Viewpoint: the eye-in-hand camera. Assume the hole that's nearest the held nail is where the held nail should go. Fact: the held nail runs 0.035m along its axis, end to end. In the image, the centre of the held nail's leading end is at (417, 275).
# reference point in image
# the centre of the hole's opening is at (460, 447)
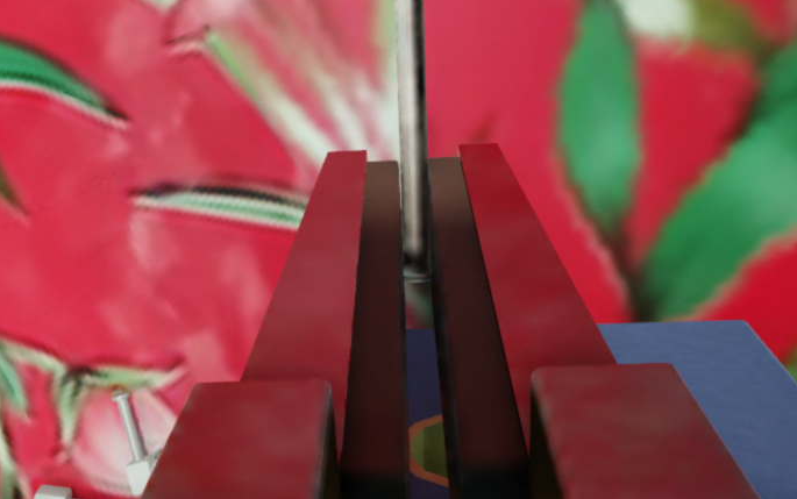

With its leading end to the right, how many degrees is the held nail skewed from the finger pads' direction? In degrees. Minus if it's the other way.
-1
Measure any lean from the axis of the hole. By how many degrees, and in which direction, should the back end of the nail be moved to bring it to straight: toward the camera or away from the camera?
7°, toward the camera
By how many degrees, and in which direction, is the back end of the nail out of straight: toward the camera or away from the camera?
7°, away from the camera
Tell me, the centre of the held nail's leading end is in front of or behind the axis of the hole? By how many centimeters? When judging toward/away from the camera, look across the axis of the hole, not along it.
Behind, 0.14 cm
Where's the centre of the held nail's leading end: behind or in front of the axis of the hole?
Behind
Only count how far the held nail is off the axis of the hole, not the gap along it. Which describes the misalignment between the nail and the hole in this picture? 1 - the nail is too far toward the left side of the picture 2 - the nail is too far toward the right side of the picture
1
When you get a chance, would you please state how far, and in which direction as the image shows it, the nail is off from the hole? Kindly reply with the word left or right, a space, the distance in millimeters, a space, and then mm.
left 3.9 mm
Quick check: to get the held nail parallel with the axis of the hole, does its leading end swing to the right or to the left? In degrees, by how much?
0°
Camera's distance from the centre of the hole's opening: 9.3 cm
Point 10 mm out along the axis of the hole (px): (459, 361)
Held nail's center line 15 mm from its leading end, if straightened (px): (413, 124)
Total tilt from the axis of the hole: 7°
